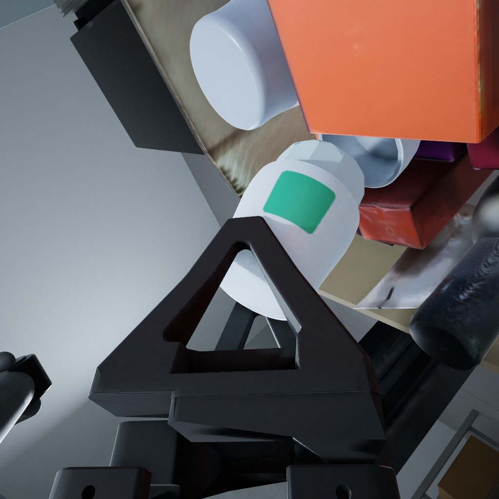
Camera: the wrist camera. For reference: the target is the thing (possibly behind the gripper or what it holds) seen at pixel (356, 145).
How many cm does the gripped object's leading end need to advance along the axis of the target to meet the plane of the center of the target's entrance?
2.8 cm
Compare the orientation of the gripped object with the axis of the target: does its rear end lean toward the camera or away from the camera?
toward
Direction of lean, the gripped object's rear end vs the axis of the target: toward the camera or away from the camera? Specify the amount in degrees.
toward, 12°
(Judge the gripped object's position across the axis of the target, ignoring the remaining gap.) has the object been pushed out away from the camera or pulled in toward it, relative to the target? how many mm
pushed out away from the camera, 3 mm
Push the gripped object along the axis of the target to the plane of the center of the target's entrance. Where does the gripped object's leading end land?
(355, 149)
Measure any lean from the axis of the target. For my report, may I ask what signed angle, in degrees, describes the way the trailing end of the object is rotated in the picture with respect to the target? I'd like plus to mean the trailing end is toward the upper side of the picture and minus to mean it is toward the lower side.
-14°
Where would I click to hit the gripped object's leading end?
(320, 178)
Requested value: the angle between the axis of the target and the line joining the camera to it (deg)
49°
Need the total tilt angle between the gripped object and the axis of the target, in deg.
18°
